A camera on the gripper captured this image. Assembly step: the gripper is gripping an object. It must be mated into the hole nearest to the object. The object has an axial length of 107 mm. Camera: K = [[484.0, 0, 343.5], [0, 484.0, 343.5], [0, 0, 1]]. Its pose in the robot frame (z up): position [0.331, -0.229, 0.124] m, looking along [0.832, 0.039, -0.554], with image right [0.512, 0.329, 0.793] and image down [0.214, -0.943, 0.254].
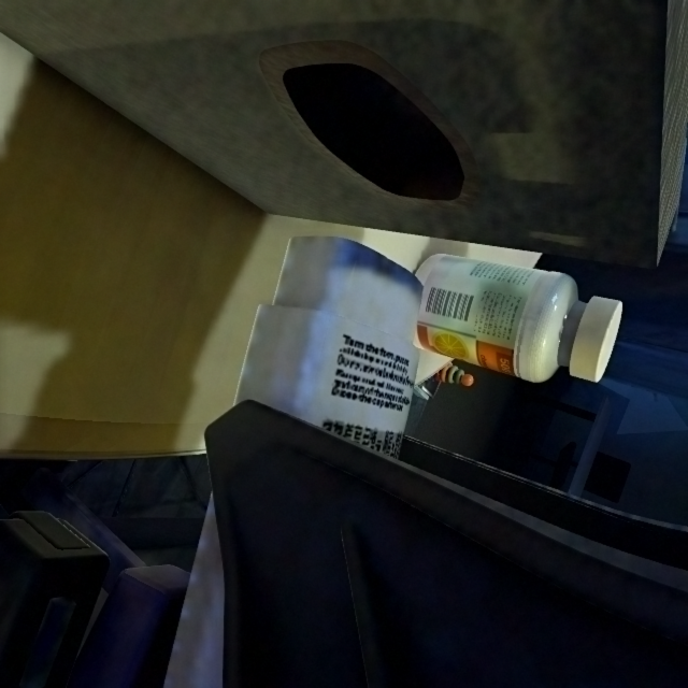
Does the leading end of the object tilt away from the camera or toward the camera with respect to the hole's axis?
Away

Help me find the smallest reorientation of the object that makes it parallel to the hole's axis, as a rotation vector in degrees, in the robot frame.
[8, 0, 0]

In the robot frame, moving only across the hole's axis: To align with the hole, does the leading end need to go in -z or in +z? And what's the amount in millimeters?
10.5 mm +z

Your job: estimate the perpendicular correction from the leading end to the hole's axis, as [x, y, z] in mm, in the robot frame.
[-22.7, 0.0, 10.5]

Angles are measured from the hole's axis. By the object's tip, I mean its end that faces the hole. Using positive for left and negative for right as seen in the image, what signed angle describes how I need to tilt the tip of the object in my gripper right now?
-6°

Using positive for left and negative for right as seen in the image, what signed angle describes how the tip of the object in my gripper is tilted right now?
6°

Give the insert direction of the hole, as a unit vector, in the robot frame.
[0.00, 1.00, 0.00]

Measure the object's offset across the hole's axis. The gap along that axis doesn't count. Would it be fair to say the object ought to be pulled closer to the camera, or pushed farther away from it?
pulled

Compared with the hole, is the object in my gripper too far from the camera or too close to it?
It's too far from the camera.

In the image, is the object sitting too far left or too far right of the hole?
Right

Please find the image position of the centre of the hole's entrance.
(381, 145)

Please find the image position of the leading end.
(362, 270)

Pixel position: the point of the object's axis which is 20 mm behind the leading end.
(343, 354)

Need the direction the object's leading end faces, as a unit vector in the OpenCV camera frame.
[0.22, -0.97, 0.11]

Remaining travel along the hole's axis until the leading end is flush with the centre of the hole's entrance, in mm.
17.9 mm

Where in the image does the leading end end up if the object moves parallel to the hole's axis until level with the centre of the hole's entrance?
(387, 198)

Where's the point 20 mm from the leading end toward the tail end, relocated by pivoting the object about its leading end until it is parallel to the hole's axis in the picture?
(333, 351)

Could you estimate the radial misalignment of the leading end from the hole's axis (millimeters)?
25.0

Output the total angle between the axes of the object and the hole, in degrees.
8
